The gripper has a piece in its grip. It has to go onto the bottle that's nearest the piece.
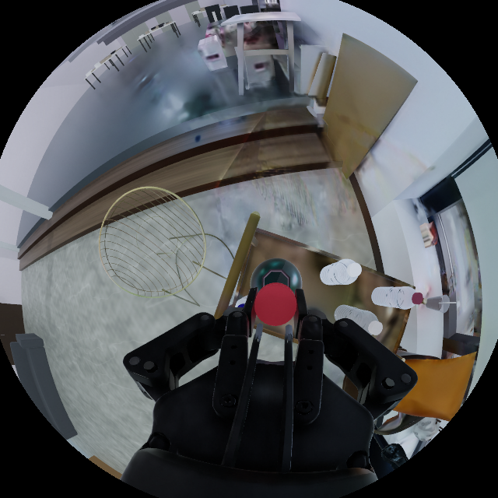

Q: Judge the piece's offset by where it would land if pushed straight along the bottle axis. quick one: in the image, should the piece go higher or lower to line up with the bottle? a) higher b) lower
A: a
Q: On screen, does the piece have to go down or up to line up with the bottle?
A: Up
